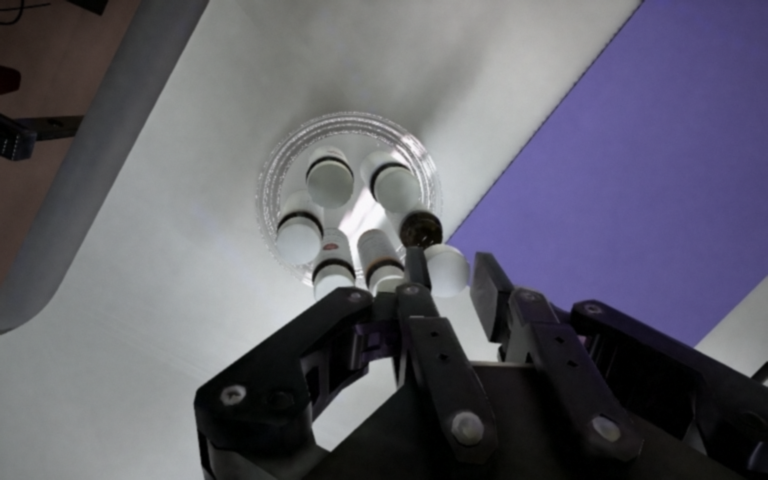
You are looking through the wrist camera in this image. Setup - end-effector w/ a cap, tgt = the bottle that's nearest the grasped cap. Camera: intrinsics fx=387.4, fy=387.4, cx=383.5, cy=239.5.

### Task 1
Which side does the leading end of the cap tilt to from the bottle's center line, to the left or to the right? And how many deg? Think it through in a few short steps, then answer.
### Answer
Leading end at [439, 265]
10 mm back along its center line: [444, 272]
If it were straight, that would be at [445, 274]
The difference has a component of 1.1 px to the left
At about 2.22 px/mm, that's 1.1 / 2.22 = 0.5 mm
Its back end leans asin(0.5 / 10) = 3° that way, so its leading end points to the right
Answer: 3 degrees right
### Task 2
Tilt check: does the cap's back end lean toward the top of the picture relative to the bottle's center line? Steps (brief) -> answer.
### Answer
Leading end at [439, 265]
10 mm back along its center line: [444, 272]
If it were straight, that would be at [445, 274]
The difference has a component of 2.1 px toward the top of the picture
At about 2.11 px/mm, that's 2.1 / 2.11 = 1.0 mm
Its back end leans asin(1.0 / 10) = 6° that way, so its leading end points toward the bottom of the picture
Answer: yes
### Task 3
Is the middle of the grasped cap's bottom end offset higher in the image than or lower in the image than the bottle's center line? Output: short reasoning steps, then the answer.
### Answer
Leading end at [439, 265], bottle at [425, 238]
Gap along the axis ≈ 27.0 mm
Pushed straight on, it lands at [424, 245]
Its miss has a component of 7.3 px toward the bottom of the picture
Scale that way ≈ 1.8 px/mm
Offset = 7.3 / 1.8 = 4.1 mm
Answer: lower
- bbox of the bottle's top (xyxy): [408, 221, 442, 254]
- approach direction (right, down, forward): [-0.15, -0.32, 0.94]
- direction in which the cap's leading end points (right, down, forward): [-0.10, -0.23, 0.97]
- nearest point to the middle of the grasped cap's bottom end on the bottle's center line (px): [440, 257]
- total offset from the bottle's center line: 4.1 mm
